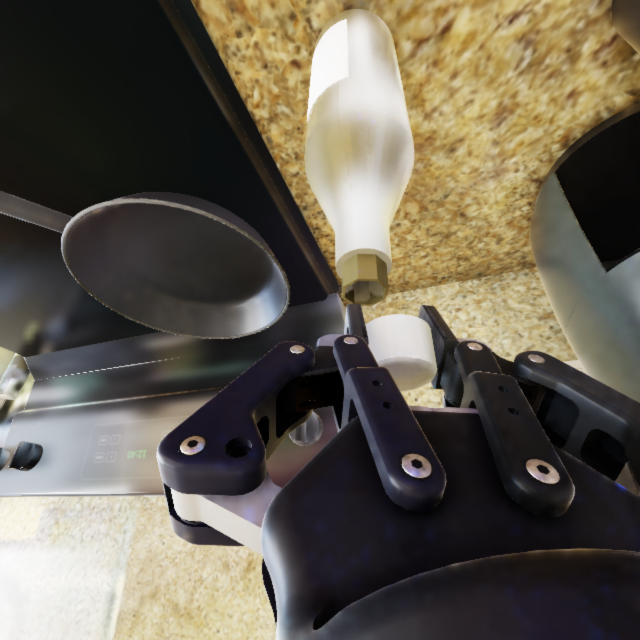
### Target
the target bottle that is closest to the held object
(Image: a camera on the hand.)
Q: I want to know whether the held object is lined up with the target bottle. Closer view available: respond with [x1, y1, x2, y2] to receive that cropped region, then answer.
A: [290, 170, 560, 440]
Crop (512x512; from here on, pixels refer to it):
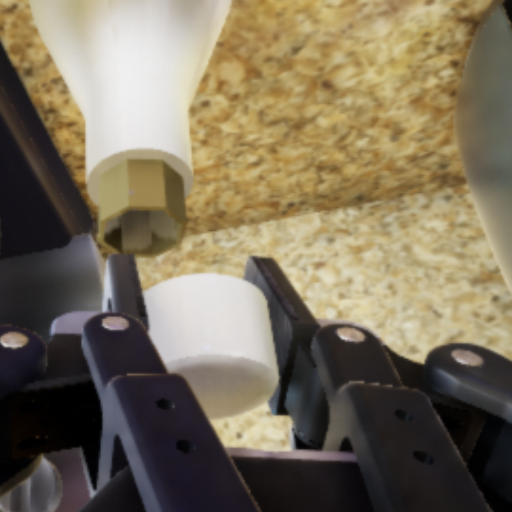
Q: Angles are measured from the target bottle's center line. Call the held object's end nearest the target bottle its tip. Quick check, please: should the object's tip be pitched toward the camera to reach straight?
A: Yes
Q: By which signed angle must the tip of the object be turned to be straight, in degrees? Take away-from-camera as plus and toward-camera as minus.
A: -4°
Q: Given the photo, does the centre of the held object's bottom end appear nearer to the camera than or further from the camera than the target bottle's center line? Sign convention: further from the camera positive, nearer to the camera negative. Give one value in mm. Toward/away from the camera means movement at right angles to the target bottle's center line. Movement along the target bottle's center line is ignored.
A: -14.2
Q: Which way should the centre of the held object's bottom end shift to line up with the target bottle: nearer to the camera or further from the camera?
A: Further
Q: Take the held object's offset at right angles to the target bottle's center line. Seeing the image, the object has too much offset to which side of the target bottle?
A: The right
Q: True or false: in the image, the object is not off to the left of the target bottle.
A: True
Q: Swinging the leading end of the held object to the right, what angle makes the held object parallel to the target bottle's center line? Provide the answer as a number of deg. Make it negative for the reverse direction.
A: 1
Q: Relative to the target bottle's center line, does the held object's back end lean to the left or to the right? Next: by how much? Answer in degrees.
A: Right, 1°
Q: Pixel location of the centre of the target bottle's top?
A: [141, 233]
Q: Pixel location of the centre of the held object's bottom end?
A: [197, 314]
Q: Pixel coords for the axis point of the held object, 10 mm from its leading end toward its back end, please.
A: [201, 352]
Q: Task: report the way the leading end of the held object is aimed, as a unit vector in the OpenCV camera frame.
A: [0.03, -0.80, 0.59]
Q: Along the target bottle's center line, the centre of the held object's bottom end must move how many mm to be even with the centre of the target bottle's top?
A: 34.8 mm
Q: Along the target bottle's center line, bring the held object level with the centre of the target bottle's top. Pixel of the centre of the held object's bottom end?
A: [186, 196]
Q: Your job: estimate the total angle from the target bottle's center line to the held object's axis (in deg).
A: 4°
